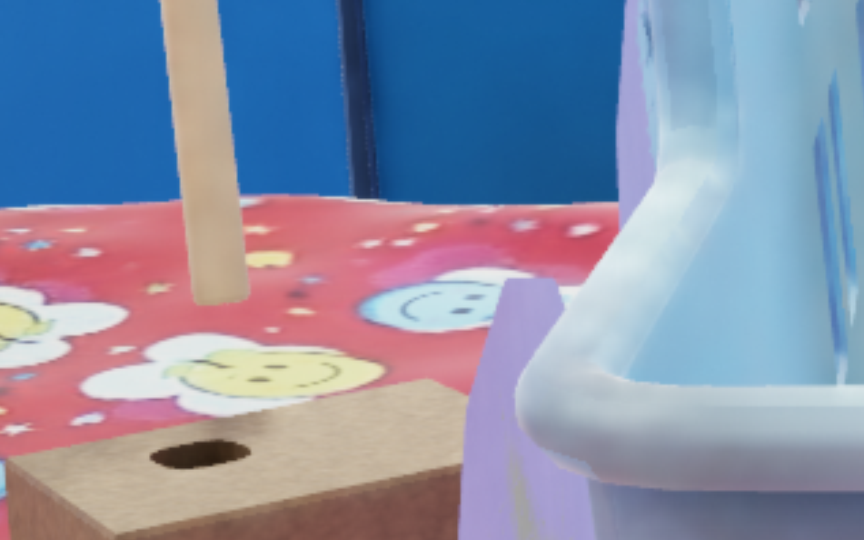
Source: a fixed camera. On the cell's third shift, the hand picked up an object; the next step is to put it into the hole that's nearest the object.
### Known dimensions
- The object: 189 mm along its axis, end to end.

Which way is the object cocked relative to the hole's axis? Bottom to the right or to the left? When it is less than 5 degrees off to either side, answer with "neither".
neither
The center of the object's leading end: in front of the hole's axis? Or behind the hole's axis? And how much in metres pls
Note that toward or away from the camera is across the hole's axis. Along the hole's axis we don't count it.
Behind, 0.0062 m
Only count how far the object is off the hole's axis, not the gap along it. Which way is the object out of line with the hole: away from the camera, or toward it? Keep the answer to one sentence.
It is out of line away from the camera.
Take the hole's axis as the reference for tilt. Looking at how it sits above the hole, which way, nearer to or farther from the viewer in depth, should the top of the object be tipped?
Toward the viewer
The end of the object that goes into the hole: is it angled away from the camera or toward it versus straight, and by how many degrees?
Toward the camera, 13°
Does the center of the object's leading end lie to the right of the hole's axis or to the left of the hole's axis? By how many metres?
Right, 0.0029 m
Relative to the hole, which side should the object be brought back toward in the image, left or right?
Left
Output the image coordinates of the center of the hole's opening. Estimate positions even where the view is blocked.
(200, 454)
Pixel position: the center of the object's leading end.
(222, 303)
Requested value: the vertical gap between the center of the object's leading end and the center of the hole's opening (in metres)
0.0114 m
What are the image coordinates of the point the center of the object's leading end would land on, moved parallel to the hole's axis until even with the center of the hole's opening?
(232, 432)
